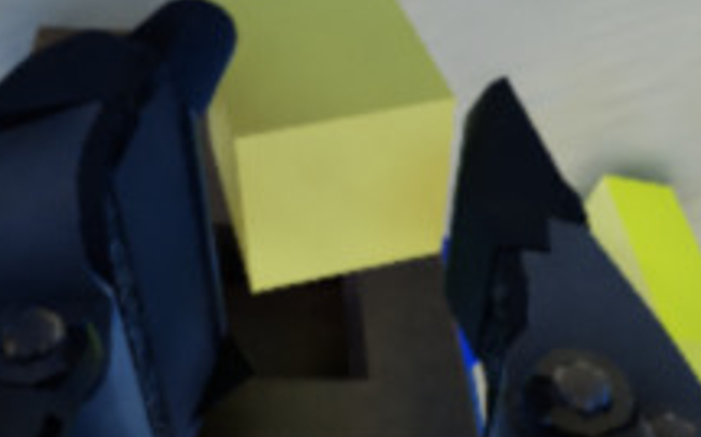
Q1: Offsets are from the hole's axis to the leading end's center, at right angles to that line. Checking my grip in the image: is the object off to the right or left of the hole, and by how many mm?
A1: Right, 5 mm
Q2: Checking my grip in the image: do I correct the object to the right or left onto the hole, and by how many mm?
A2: Left, 5 mm
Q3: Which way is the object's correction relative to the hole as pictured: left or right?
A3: Left
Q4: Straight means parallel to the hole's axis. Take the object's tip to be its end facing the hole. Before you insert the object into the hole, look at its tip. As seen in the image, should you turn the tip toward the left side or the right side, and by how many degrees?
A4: The left side, 7 degrees
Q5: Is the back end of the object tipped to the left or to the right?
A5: left
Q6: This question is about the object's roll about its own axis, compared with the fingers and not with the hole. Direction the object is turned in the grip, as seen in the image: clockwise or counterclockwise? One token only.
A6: counterclockwise
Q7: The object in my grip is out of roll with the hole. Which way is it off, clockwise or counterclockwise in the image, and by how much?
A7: Counterclockwise, by 12°.
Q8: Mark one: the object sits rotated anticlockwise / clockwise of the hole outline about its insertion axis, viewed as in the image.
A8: anticlockwise
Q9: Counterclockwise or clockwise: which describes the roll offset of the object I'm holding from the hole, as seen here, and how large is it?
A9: Counterclockwise, 12°.
